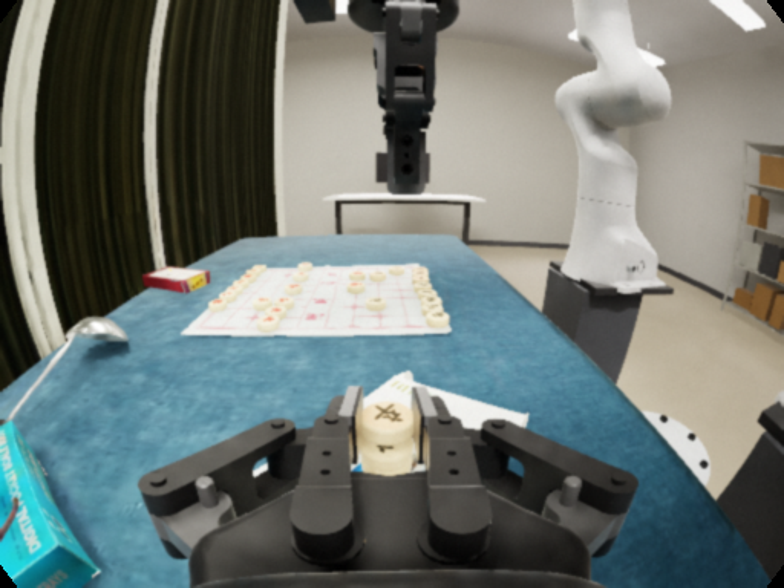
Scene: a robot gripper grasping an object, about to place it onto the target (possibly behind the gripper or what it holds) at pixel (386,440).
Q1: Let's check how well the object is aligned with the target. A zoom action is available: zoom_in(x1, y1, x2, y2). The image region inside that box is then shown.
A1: zoom_in(310, 340, 470, 500)
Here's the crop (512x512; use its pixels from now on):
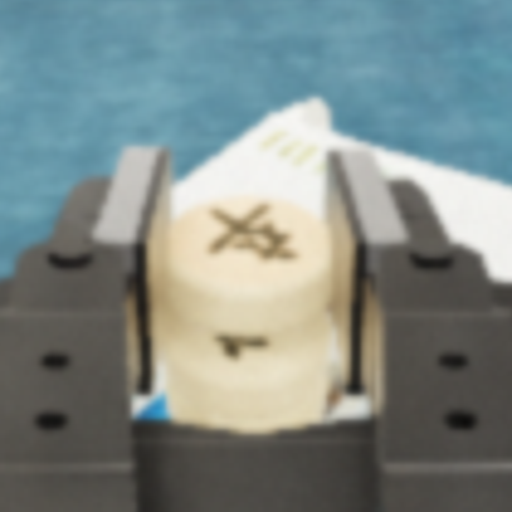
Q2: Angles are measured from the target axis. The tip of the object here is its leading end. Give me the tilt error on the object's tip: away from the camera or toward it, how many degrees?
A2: Toward the camera, 6°
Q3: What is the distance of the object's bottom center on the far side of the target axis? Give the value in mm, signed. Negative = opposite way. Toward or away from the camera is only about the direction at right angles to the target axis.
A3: 3.8
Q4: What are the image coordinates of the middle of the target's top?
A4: (245, 319)
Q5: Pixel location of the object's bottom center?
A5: (248, 289)
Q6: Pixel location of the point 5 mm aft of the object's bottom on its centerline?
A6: (248, 263)
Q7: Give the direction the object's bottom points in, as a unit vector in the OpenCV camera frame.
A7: [-0.01, 0.97, 0.25]
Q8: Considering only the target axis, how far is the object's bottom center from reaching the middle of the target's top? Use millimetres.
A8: 2.7 mm
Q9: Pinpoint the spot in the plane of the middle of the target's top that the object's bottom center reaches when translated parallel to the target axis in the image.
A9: (248, 301)
